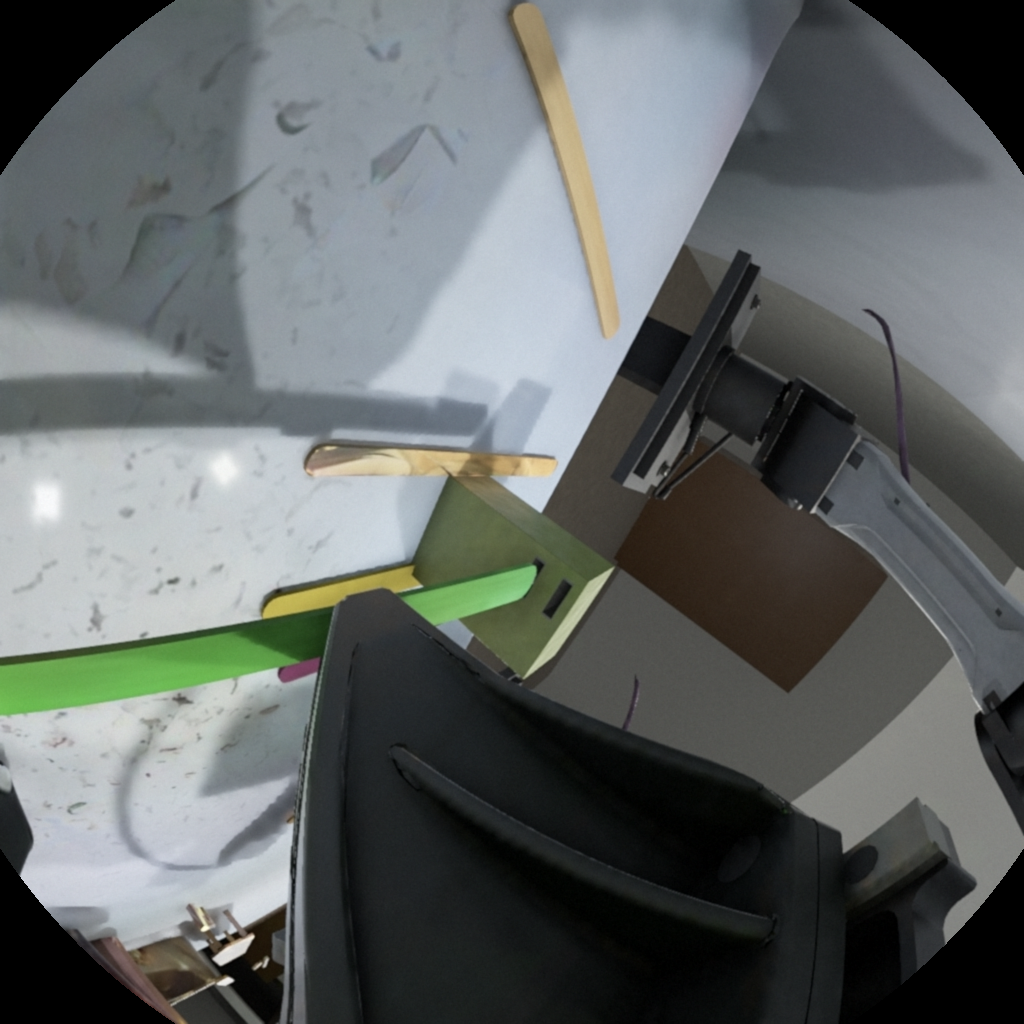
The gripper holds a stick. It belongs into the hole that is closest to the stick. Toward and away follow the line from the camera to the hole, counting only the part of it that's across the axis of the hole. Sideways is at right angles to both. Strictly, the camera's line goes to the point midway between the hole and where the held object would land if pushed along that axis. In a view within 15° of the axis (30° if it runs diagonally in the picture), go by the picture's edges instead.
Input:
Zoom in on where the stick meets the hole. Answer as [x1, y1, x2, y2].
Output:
[410, 470, 570, 630]
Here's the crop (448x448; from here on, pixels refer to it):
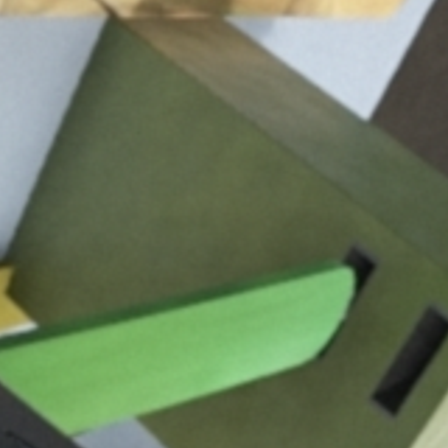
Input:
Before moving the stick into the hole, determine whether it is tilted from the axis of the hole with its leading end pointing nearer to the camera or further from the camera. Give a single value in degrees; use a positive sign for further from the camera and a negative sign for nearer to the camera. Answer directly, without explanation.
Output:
-2
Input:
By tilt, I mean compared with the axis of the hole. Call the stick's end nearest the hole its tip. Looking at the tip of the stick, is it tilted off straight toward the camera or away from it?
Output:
Toward
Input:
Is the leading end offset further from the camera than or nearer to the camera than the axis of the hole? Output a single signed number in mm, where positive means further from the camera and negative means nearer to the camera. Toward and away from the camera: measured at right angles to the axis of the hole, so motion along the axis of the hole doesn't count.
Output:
-3
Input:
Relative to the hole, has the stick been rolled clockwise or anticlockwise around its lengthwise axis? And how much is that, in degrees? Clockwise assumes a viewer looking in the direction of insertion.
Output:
Anticlockwise, 7°
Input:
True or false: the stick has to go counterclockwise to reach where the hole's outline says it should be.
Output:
False.
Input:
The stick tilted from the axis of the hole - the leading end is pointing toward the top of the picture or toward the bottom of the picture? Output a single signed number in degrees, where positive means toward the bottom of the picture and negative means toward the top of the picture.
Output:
+4
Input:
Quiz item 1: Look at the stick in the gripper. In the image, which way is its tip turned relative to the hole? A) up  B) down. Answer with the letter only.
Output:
B
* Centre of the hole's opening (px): [336, 302]
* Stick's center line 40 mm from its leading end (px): [74, 377]
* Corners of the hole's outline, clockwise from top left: [352, 245], [377, 264], [321, 358], [298, 338]
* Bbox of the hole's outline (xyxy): [298, 245, 377, 358]
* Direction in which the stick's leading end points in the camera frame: [0.57, -0.02, 0.82]
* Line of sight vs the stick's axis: 34°
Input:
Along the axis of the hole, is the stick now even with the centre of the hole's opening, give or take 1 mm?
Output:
No
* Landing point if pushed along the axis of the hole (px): [358, 297]
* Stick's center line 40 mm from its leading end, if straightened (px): [96, 403]
